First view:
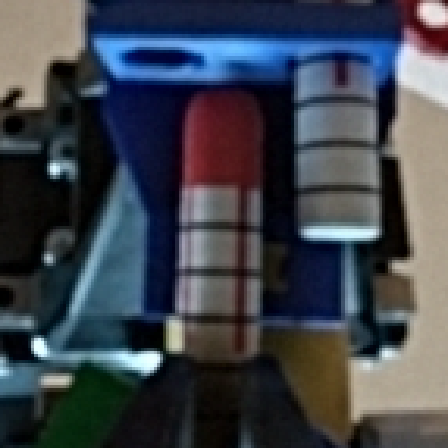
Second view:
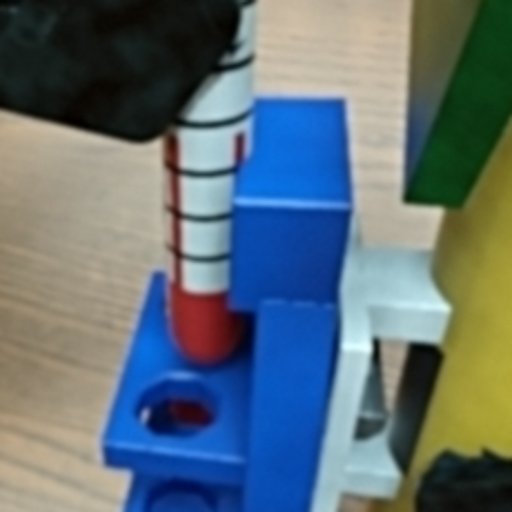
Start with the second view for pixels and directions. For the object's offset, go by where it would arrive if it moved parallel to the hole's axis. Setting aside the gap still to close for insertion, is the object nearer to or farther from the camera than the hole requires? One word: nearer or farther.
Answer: farther
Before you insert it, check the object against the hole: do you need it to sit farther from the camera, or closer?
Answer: Closer
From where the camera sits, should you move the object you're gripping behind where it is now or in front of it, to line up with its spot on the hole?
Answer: In front
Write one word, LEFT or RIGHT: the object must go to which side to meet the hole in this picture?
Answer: LEFT
